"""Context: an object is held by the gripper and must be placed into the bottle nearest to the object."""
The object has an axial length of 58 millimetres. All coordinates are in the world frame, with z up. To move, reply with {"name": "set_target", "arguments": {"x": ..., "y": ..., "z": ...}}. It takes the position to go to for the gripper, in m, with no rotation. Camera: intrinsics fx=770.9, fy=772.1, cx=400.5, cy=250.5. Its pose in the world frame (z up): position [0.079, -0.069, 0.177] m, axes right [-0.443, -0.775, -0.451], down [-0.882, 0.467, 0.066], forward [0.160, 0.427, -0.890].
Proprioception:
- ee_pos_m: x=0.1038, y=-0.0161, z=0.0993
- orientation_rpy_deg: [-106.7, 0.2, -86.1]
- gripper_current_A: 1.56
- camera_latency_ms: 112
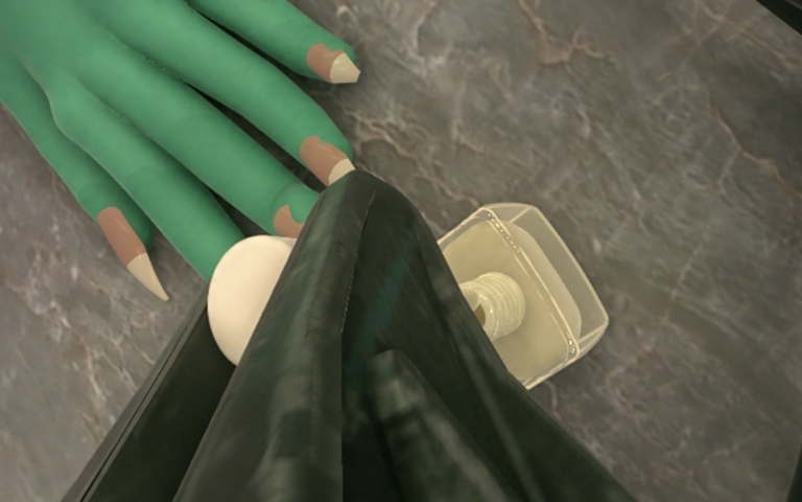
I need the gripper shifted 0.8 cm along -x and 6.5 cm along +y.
{"name": "set_target", "arguments": {"x": 0.0958, "y": 0.0489, "z": 0.0993}}
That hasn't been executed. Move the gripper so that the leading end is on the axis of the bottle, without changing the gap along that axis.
{"name": "set_target", "arguments": {"x": 0.1021, "y": -0.0119, "z": 0.0993}}
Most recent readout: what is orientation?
[-106.7, 0.2, -86.1]
